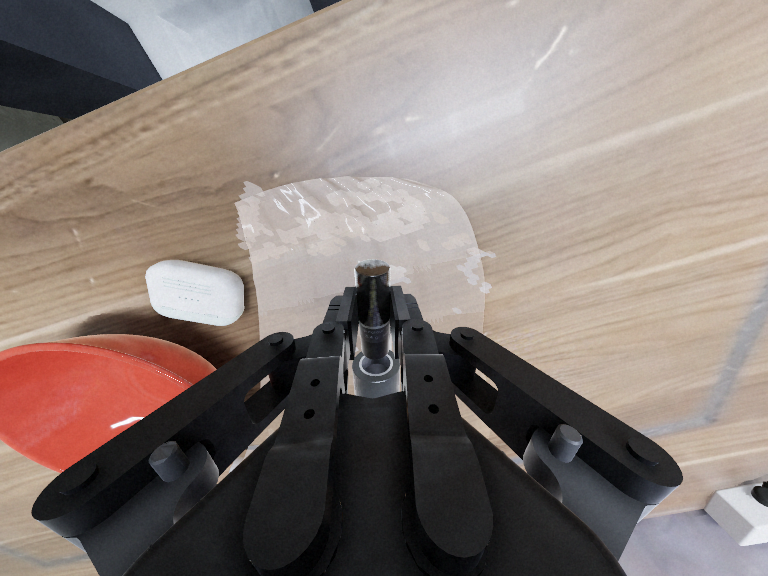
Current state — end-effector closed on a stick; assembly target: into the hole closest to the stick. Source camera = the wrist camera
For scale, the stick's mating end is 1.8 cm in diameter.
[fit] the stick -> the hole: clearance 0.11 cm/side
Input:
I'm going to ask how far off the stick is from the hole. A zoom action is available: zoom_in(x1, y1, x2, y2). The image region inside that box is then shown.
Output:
zoom_in(290, 210, 480, 400)
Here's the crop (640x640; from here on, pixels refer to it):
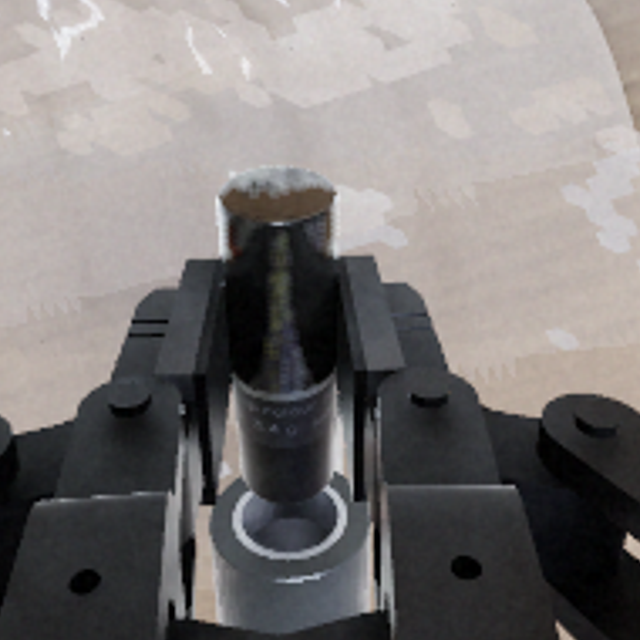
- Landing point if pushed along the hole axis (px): x=290, y=530
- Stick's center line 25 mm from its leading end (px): x=284, y=373
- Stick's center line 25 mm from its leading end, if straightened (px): x=284, y=360
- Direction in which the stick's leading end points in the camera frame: [0.00, 0.82, 0.57]
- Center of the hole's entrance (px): x=290, y=515
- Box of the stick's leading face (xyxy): [241, 434, 334, 507]
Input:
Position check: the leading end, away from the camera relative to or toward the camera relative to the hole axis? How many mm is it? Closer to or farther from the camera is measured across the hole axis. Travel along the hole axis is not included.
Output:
Toward, 4 mm
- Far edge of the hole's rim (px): x=288, y=481
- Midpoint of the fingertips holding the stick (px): x=282, y=325
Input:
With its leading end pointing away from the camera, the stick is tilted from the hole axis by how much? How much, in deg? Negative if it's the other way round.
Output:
+8.7
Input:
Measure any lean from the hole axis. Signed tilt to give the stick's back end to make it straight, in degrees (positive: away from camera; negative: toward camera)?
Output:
+8.7°
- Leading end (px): x=287, y=469
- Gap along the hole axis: 16 mm
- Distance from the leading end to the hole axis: 4 mm
